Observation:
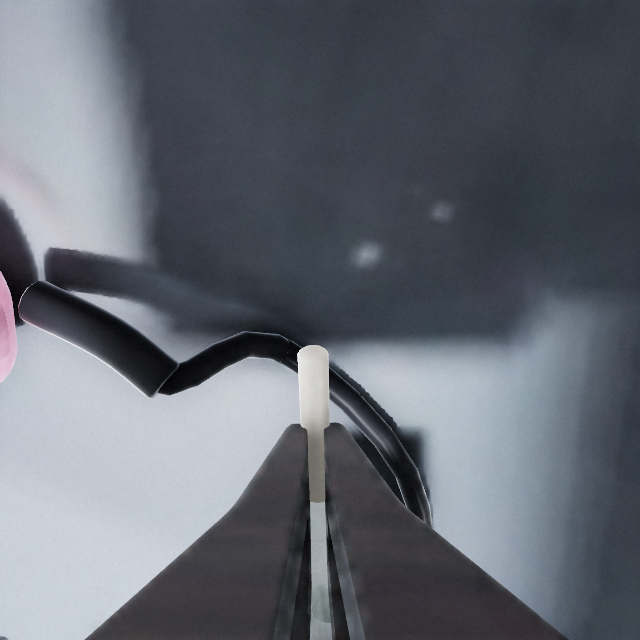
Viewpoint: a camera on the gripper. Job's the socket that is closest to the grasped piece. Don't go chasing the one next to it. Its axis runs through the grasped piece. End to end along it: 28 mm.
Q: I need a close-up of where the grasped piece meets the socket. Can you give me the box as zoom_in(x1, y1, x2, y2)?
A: zoom_in(200, 250, 590, 640)
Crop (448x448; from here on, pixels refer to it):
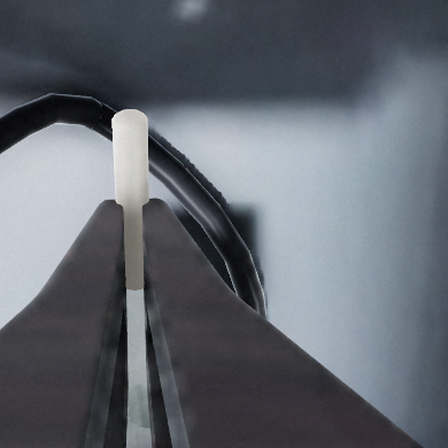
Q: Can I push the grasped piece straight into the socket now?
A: No. Swing the grasped piece's rear end 3° left, pivoting on its leading end. Then slide it straight in.
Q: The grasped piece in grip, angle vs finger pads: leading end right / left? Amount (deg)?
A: 0°
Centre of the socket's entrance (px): (151, 404)
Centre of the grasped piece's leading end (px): (134, 281)
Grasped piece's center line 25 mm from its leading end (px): (130, 135)
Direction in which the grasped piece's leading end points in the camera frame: [0.02, 0.88, 0.47]
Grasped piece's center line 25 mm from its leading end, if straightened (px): (120, 136)
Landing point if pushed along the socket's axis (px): (147, 405)
